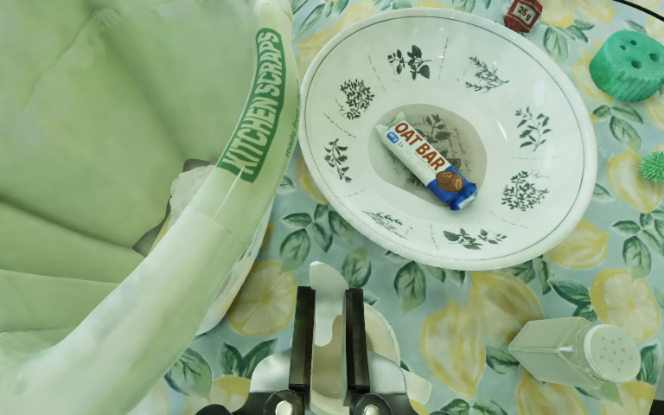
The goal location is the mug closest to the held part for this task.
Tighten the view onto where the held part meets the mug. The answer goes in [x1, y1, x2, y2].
[170, 165, 420, 415]
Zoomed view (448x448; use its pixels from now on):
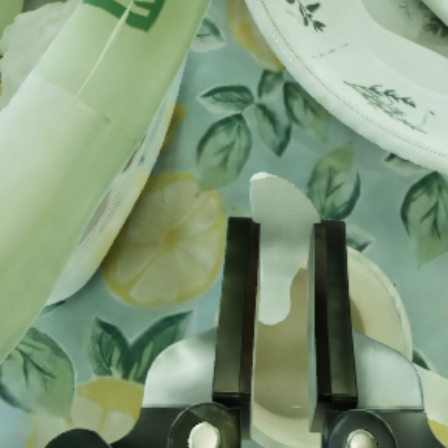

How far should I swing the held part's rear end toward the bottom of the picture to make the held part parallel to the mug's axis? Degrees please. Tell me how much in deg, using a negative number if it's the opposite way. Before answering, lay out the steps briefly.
Leading end at (269, 322)
50 mm back along its center line: (273, 297)
If it were straight, that would be at (273, 319)
The difference has a component of 22.3 px toward the top of the picture
At about 3.3 px/mm, that's 22.3 / 3.3 = 6.8 mm
Its rear end leans asin(6.8 / 50) = 8° that way, so its leading end points toward the bottom of the picture
So: 8

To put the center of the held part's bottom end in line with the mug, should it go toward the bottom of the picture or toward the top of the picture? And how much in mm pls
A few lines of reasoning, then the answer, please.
Leading end at (269, 322), mug at (313, 341)
Gap along the axis ≈ 8.9 mm
Pushed straight in, it lands at (269, 322)
Its miss has a component of 19.5 px toward the top of the picture
Scale that way ≈ 2.66 px/mm
Offset = 19.5 / 2.66 = 7.3 mm
So: Down, 7.3 mm

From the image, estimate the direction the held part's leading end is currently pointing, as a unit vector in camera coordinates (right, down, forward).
[-0.05, 0.51, 0.86]
